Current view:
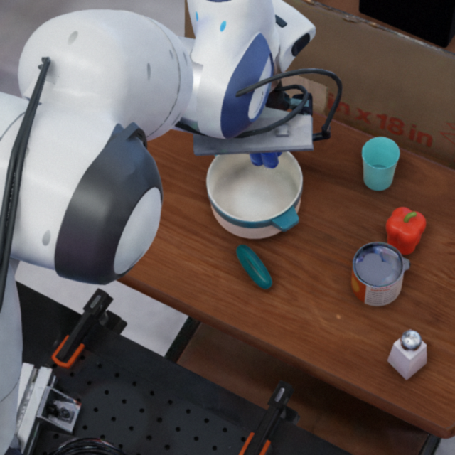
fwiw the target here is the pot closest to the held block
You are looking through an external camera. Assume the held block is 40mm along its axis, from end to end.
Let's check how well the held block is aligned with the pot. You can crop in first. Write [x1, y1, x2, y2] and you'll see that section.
[200, 60, 380, 240]
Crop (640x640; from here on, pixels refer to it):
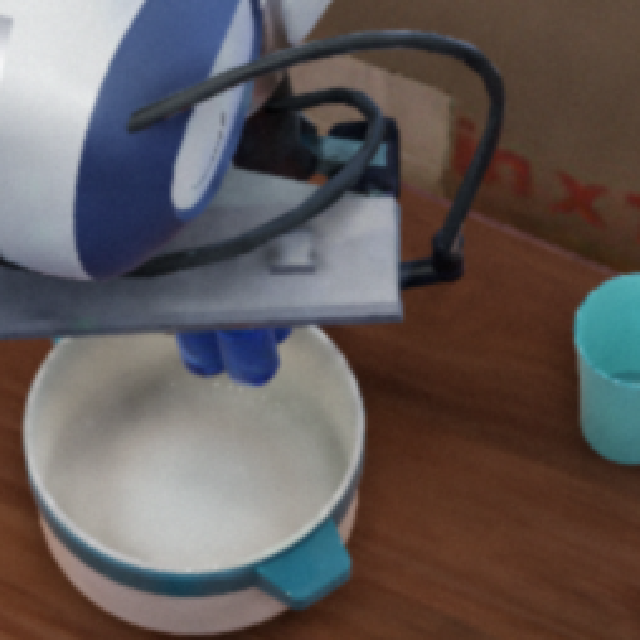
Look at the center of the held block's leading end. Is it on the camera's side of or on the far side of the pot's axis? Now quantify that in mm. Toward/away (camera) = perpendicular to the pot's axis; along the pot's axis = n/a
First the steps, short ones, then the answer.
Leading end at [237, 338], pot at [193, 423]
Gap along the axis ≈ 18.6 mm
Pushed straight in, it lands at [238, 365]
Its miss has a component of 55.2 px away from the camera
Scale that way ≈ 2.32 px/mm
Offset = 55.2 / 2.32 = 23.8 mm
So: Far side, 23.8 mm
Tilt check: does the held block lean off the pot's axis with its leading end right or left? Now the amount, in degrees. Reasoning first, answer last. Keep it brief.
Leading end at [237, 338]
10 mm back along its center line: [234, 325]
If it were straight, that would be at [236, 323]
The difference has a component of 2.6 px left
At about 2.76 px/mm, that's 2.6 / 2.76 = 0.9 mm
Its top leans asin(0.9 / 10) = 5° that way, so its leading end points right
So: Right, 5 deg
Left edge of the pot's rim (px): [30, 434]
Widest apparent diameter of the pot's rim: 326 px
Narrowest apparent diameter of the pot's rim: 276 px
